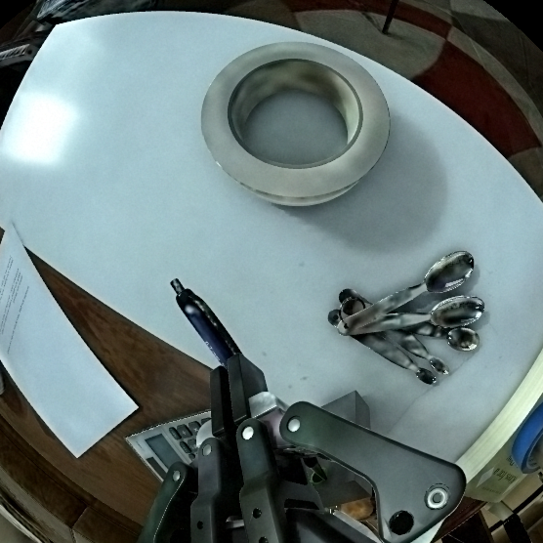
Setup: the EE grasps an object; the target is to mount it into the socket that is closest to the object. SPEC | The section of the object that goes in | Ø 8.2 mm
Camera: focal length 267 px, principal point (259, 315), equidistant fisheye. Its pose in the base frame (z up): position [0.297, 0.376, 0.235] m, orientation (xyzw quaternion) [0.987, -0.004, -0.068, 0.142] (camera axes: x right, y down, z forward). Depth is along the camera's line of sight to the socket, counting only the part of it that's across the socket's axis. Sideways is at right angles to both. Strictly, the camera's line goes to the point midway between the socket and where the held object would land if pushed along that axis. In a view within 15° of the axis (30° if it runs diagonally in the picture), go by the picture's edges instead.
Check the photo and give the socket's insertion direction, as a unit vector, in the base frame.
[0.63, -0.78, 0.00]

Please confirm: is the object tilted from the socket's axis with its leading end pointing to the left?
yes

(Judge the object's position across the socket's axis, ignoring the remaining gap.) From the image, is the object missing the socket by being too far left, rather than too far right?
No

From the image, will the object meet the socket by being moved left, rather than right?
Yes

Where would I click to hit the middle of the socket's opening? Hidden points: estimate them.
(319, 475)

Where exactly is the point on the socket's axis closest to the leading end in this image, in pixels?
(319, 475)

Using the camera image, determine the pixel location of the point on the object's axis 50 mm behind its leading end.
(280, 424)

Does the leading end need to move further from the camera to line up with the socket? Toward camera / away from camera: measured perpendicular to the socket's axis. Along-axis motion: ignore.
yes

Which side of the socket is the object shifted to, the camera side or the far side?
The camera side, 7.9 mm.

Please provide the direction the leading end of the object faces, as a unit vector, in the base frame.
[0.57, -0.81, 0.11]

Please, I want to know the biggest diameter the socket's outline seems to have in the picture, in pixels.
17 px

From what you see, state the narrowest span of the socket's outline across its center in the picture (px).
10 px

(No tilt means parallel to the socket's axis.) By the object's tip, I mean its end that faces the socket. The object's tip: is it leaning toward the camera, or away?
toward

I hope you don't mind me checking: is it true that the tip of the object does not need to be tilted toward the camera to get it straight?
Yes

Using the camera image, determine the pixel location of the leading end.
(326, 479)

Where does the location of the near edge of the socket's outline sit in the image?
(323, 479)

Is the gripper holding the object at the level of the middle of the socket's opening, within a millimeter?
yes

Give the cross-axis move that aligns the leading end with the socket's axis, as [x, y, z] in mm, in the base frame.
[-4.0, -3.3, -6.0]

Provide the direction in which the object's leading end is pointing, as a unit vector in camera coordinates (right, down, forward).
[0.58, 0.81, 0.05]

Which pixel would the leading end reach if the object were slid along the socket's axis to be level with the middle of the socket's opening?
(326, 479)
